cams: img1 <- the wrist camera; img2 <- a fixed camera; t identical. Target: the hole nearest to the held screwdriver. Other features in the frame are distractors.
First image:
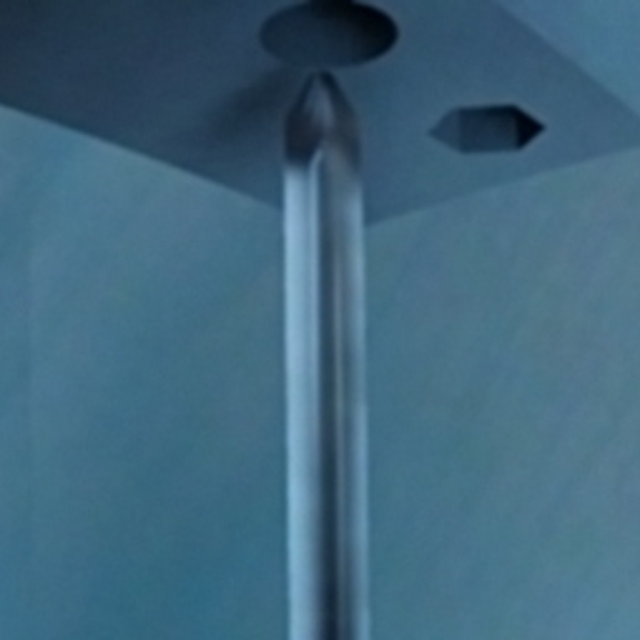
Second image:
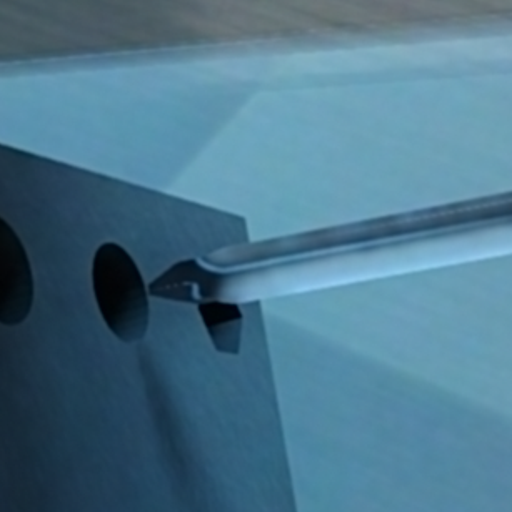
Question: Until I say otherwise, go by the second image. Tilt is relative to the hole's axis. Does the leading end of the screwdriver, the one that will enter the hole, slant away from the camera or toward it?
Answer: toward

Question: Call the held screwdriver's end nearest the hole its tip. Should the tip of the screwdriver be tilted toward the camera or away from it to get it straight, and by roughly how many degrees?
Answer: Away from the camera, 2°

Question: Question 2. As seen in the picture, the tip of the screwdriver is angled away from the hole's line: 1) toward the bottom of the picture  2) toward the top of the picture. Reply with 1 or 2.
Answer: 2

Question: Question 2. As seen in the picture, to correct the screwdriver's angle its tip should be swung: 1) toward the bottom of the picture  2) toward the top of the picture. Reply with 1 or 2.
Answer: 1

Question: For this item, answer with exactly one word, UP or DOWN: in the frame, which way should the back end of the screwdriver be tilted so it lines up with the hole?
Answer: UP
